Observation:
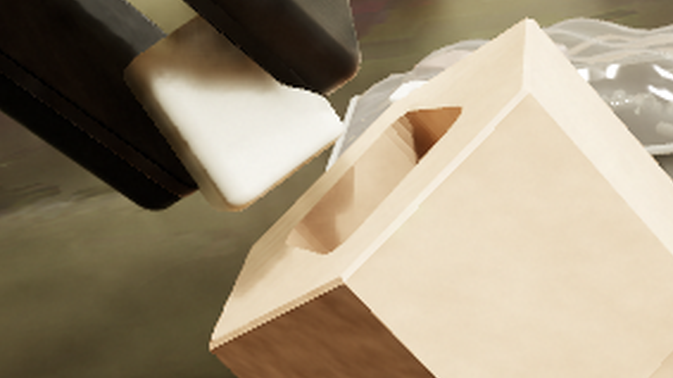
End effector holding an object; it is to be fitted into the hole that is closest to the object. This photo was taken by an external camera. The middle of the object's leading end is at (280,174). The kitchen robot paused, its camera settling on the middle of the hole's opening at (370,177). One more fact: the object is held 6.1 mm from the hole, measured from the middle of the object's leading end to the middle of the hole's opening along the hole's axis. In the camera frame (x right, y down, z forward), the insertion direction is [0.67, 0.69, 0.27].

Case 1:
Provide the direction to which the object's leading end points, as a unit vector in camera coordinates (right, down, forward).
[0.56, 0.80, 0.21]
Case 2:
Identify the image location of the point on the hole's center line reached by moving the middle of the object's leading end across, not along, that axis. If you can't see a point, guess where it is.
(328,133)
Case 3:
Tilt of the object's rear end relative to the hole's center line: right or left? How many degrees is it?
9° right
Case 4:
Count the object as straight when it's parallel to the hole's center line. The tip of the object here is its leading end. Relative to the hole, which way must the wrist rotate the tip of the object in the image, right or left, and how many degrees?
Right, 9 degrees
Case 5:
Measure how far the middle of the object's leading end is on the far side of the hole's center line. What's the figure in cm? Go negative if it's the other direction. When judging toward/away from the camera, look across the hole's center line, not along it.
0.29
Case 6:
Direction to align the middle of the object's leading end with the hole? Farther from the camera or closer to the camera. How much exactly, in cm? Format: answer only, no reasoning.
0.29 cm closer
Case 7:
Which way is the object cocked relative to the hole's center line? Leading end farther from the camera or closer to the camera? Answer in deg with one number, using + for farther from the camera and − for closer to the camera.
-4
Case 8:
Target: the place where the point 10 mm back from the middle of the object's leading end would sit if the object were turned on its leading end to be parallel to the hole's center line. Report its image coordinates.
(210,101)
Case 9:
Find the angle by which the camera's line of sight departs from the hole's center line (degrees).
78
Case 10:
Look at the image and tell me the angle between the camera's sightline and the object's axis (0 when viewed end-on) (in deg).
85
